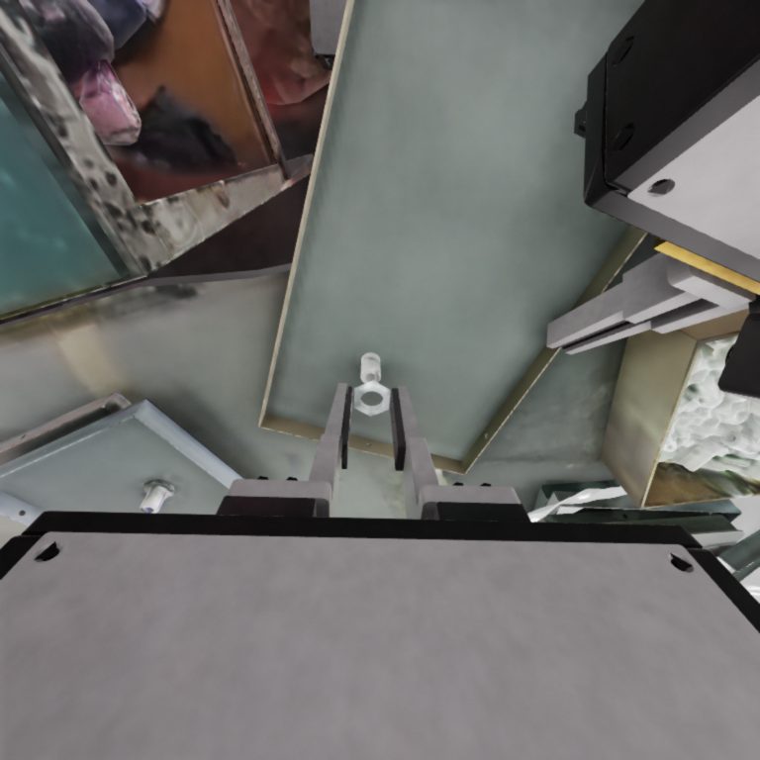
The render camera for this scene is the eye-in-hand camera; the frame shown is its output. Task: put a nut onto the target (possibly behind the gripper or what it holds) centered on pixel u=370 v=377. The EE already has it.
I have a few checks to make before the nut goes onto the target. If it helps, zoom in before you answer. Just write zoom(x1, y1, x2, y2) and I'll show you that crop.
zoom(330, 340, 430, 440)
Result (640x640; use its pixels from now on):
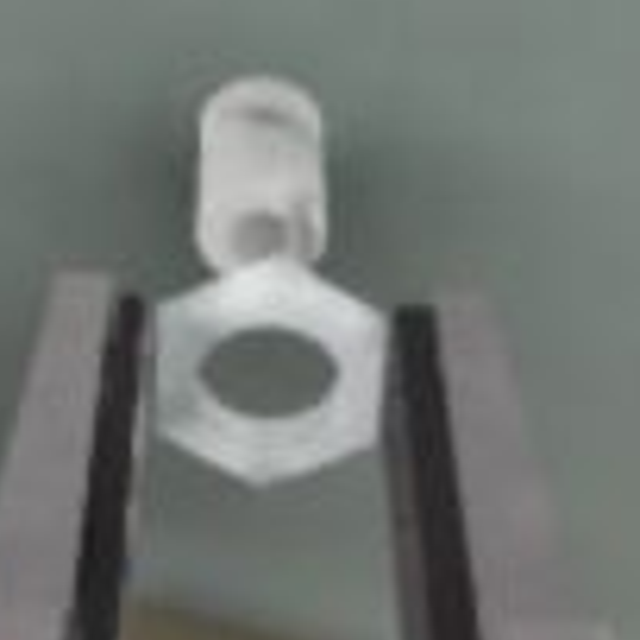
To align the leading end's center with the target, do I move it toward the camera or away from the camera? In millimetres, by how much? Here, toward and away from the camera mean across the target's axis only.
Away, 2.8 mm
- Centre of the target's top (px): (261, 239)
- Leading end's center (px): (269, 360)
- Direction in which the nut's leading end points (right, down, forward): [-0.01, -0.53, 0.85]
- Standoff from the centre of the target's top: 20.5 mm
